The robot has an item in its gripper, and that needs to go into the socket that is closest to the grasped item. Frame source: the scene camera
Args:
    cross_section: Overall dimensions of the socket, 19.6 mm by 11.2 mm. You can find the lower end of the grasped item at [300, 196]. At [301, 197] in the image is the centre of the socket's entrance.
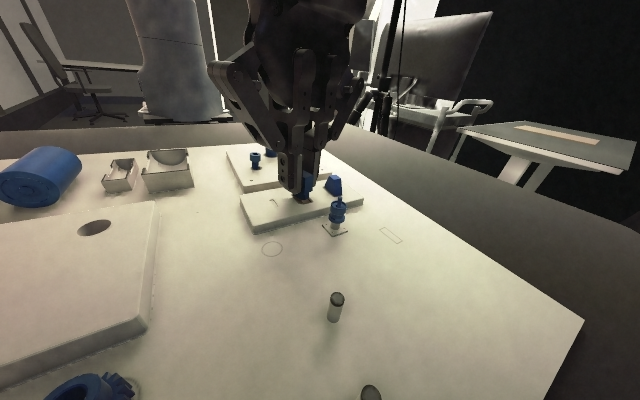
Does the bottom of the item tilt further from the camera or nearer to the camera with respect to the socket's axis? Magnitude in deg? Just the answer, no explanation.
Nearer, 1°
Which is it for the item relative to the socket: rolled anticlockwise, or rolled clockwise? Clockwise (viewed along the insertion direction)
Anticlockwise
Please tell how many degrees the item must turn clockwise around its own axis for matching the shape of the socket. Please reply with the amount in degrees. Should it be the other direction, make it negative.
22
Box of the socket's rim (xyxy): [293, 192, 310, 203]
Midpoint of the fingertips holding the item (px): [299, 180]
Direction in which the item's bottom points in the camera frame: [-0.09, 0.85, 0.53]
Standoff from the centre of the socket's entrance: 1 mm
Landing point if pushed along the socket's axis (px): [300, 197]
